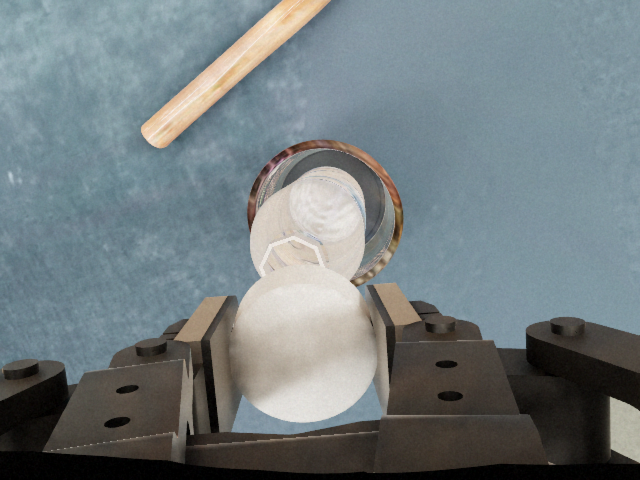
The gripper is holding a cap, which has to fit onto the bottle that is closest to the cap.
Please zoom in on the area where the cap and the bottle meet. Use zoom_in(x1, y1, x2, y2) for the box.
zoom_in(170, 160, 460, 450)
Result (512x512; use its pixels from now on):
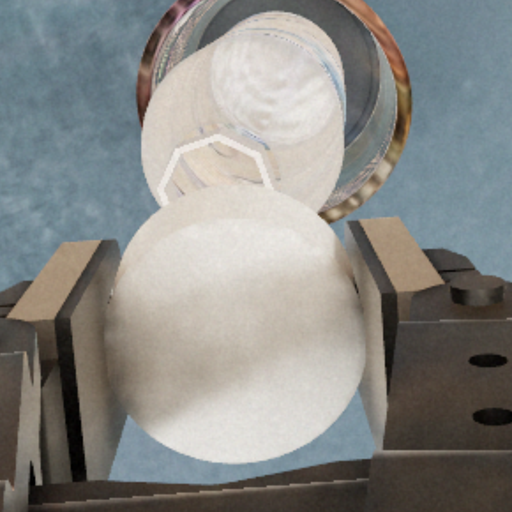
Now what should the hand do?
Tilt the cap's tail end 5° to the left and 5° toward the top of the picture, pivoting on its leading end. Move the cap 13 mm to the left and 6 mm toward the bottom of the picture. Then slide it straight on.
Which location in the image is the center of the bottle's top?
(216, 192)
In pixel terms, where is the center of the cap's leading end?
(235, 300)
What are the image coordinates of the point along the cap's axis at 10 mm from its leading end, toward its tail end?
(235, 333)
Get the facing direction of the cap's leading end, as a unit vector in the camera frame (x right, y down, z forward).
[-0.02, -0.25, 0.97]
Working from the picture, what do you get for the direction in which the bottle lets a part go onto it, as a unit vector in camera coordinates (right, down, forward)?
[0.07, -0.16, 0.99]
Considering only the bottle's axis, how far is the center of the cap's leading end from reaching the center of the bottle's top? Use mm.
Can't tell exactly from nearly end-on: roughly 78 to 102 mm. A side view would help.
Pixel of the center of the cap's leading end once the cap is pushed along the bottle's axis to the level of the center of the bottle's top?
(278, 165)
